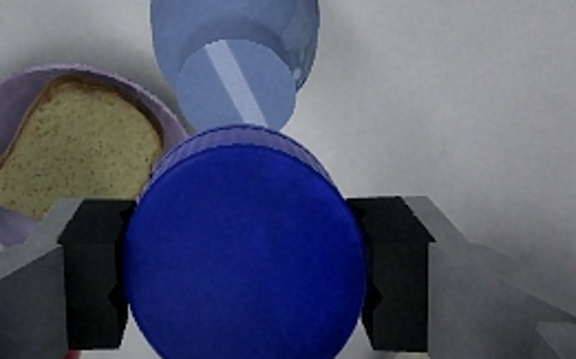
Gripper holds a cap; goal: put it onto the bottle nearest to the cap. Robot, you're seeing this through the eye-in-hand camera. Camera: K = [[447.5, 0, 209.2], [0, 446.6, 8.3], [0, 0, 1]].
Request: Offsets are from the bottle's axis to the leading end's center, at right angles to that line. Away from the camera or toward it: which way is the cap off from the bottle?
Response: away

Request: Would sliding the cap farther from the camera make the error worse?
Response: Yes

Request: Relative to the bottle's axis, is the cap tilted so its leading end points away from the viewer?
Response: yes

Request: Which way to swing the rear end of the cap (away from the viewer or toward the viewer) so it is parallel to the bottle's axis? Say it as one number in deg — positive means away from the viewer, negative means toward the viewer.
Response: +23

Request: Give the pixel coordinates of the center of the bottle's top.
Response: (236, 94)

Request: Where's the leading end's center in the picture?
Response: (240, 225)

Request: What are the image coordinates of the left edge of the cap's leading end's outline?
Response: (139, 226)

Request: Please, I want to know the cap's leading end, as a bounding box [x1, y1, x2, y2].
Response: [140, 122, 342, 331]

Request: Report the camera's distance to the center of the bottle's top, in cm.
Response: 13.1 cm

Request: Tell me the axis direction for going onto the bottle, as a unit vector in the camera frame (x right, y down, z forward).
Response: [0.04, -0.31, 0.95]

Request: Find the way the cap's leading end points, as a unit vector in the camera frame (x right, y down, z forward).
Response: [0.05, 0.08, 1.00]

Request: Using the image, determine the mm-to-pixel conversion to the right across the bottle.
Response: 3.5

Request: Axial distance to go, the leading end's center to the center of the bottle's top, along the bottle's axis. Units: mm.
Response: 43.0 mm

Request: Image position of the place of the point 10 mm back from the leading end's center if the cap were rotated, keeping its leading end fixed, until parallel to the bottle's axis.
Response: (241, 268)

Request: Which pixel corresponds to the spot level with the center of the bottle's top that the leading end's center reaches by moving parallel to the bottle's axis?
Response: (236, 112)

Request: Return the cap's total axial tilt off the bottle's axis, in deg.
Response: 23°
